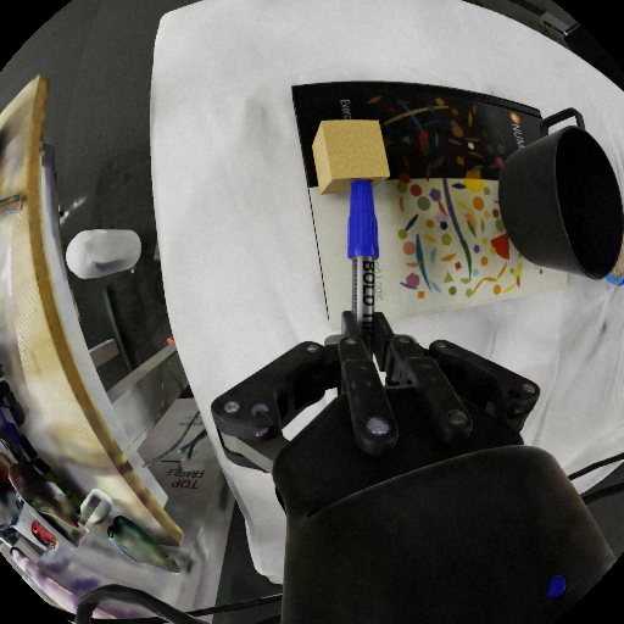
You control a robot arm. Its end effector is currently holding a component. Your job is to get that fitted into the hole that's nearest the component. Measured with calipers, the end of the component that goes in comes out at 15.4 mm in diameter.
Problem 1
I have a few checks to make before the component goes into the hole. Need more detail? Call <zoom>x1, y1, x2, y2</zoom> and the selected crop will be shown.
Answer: <zoom>280, 160, 410, 290</zoom>
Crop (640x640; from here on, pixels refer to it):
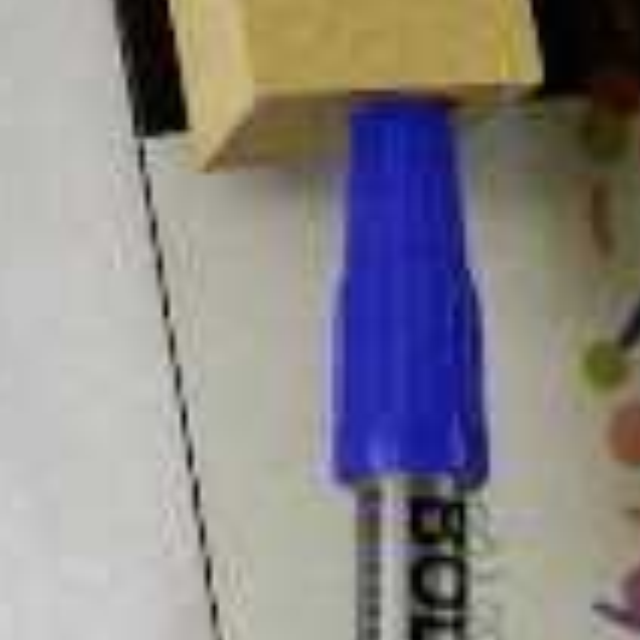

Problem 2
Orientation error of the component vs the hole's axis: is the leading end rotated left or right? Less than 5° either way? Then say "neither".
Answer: Right

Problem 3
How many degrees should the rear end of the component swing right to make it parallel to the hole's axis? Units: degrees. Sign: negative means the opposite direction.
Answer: 6

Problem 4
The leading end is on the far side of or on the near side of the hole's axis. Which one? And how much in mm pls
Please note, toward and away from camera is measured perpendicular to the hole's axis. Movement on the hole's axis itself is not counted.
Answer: Hard to tell from this view: probably between 18.0 mm to the near side and 2.0 mm to the near side. I'd look again from closer, or from another side.

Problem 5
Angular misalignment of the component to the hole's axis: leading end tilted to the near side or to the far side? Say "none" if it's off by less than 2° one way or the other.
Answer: Far side
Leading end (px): [400, 116]
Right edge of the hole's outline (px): [464, 103]
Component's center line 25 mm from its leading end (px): [407, 291]
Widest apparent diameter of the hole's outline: 126 px
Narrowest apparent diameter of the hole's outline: 27 px
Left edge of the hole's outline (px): [339, 120]
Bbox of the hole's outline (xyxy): [338, 95, 464, 127]
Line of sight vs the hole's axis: 77°
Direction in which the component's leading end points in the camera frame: [0.01, -1.00, -0.02]
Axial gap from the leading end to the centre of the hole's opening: 1.6 mm
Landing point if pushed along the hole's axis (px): [398, 105]
